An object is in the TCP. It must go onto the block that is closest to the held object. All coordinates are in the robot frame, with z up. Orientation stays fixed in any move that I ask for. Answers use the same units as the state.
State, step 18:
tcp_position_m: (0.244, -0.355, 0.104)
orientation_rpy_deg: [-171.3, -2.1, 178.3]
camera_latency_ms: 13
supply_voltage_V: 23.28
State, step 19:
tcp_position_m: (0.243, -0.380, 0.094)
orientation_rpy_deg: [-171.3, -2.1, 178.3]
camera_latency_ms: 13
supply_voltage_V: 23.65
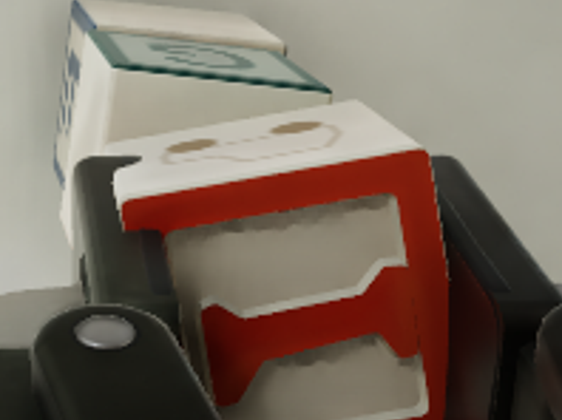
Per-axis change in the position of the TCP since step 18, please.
(-0.001, -0.025, -0.010)
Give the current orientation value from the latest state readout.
[-171.3, -2.1, 178.3]
